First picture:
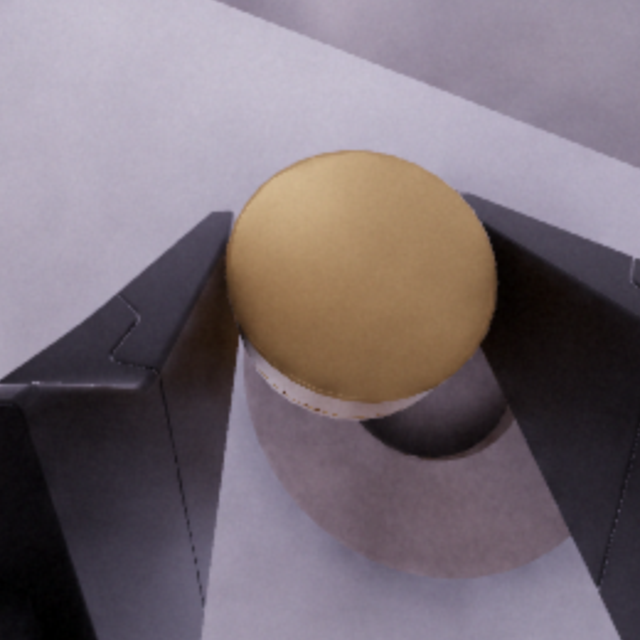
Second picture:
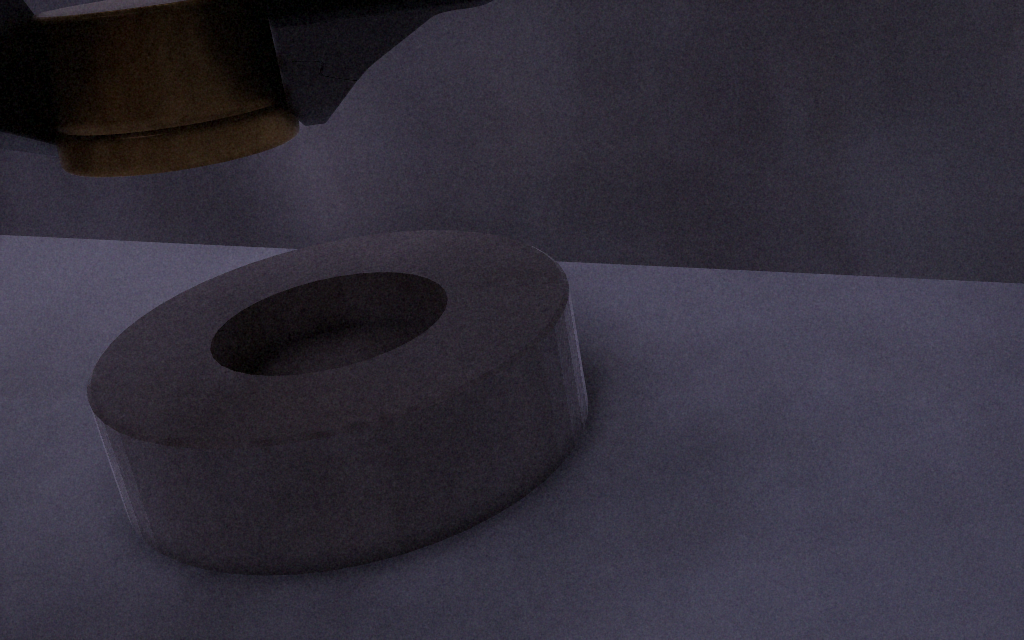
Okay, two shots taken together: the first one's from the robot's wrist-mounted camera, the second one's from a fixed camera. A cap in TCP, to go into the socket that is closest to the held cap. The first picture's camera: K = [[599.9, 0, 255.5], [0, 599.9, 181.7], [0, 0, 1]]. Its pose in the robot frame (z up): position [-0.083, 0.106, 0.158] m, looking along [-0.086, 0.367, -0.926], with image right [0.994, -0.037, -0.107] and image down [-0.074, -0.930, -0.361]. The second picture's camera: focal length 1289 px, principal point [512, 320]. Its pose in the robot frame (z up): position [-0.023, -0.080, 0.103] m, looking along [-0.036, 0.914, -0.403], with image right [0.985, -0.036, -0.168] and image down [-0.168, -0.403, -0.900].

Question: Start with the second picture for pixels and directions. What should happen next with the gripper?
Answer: Tilt the cap's tail end 4 deg to the left and 4 deg toward the viewer, pivoting on its leading end. Move the cap 16 mm to the right and 11 mm toward the viewer. Then guide it straight in.
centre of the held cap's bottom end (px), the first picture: [346, 305]
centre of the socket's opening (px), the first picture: [428, 360]
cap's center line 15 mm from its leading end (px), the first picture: [353, 279]
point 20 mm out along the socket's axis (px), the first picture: [445, 351]
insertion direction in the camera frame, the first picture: [0.11, 0.36, 0.93]
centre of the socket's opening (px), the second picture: [329, 320]
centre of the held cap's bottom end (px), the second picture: [183, 150]
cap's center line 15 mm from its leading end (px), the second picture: [164, 56]
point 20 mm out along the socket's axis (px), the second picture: [301, 206]
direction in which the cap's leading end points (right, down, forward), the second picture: [0.12, 0.94, 0.32]
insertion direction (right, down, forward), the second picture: [0.17, 0.90, 0.40]
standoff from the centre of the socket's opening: 30 mm
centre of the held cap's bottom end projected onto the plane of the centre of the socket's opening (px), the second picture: [231, 319]
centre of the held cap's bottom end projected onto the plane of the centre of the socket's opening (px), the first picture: [341, 329]
